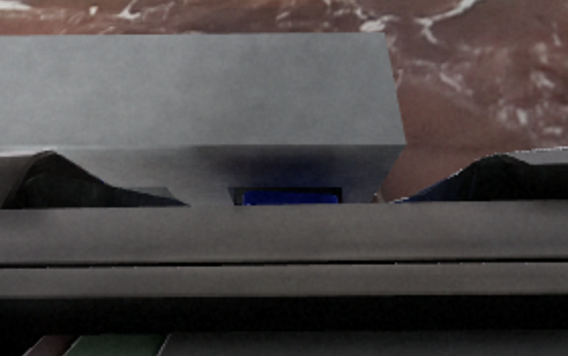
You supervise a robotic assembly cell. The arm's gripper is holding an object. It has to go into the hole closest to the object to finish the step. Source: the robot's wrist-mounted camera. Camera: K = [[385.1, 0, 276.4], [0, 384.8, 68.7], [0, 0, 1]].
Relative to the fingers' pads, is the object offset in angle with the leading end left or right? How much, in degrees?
Can't tell exactly from this view: probably between 30° left and 46° right. A closer look or another angle would help.
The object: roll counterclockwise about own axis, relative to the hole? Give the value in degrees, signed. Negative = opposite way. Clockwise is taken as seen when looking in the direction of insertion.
-9
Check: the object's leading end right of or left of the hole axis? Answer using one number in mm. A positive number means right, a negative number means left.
0
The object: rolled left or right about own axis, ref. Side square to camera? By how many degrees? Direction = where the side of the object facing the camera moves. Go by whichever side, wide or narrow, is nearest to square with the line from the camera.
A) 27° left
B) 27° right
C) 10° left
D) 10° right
D
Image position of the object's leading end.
(289, 197)
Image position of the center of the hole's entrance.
(288, 196)
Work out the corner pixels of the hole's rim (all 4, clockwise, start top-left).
(226, 186), (351, 186), (343, 205), (234, 205)
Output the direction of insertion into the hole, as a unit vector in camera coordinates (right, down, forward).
[0.01, -0.82, 0.57]
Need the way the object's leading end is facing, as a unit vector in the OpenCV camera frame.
[0.00, -0.82, 0.57]
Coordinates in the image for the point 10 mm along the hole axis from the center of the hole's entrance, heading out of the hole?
(289, 233)
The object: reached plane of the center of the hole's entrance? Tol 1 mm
Yes
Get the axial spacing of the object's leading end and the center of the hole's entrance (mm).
1 mm
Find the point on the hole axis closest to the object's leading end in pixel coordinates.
(288, 198)
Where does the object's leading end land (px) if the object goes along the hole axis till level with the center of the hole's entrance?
(289, 194)
